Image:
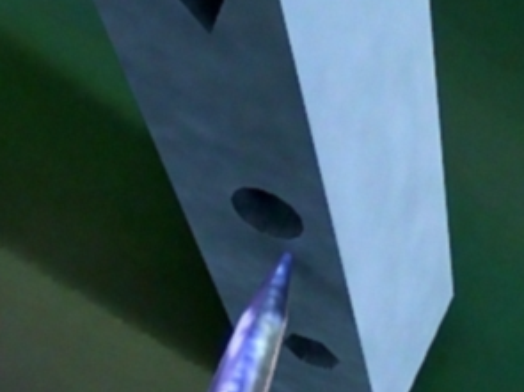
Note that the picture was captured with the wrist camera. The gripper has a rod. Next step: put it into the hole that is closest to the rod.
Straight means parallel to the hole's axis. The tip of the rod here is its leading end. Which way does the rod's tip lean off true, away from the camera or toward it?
Away

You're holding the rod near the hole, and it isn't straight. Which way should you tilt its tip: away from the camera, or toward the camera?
toward

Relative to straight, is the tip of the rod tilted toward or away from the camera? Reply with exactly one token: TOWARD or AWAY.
AWAY

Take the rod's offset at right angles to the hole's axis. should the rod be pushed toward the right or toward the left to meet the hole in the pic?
toward the left

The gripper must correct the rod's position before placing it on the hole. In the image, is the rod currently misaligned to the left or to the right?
To the right

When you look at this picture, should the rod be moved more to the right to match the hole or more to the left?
left

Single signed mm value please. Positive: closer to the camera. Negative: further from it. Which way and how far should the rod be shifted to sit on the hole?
8.2

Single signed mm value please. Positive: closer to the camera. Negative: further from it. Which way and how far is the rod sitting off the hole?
-8.2

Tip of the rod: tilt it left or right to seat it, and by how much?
Right by 7.1°

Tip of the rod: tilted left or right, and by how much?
Left by 7.1°

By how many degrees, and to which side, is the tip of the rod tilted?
7.1° to the left
